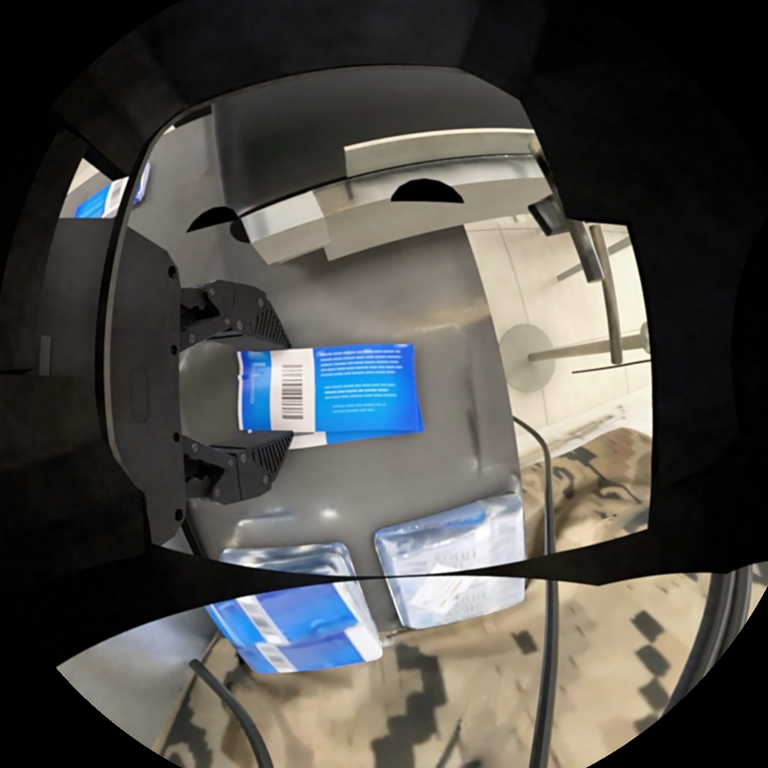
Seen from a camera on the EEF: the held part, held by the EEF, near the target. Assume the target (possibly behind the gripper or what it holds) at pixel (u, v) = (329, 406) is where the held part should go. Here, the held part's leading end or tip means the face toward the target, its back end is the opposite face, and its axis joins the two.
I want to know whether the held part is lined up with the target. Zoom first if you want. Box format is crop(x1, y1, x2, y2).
crop(160, 280, 460, 580)
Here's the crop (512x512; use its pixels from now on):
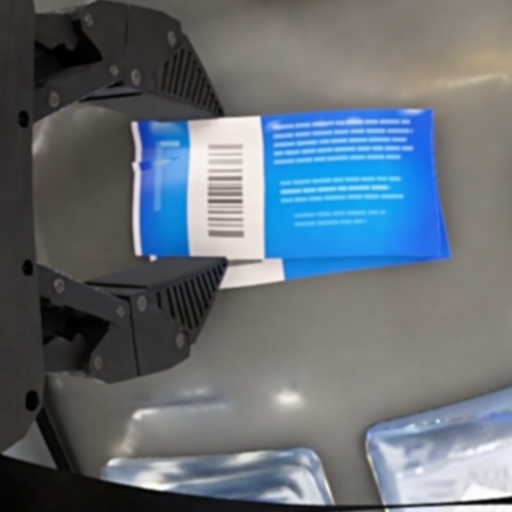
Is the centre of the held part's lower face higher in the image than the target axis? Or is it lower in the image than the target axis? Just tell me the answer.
higher
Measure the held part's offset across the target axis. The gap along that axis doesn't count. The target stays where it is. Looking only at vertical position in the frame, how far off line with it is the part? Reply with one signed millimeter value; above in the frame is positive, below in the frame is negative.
+8 mm
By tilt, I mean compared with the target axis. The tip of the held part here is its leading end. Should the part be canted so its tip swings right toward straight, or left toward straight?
Left
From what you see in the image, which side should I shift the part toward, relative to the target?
The right
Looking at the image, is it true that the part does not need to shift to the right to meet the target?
No
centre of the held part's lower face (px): (274, 195)
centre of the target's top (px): (288, 215)
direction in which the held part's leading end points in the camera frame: [0.03, 0.00, 1.00]
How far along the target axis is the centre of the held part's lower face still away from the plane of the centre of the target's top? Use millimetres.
Hard to tell when looking along the axis: roughly 0 to 11 mm. A side view would settle it.
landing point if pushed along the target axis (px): (276, 195)
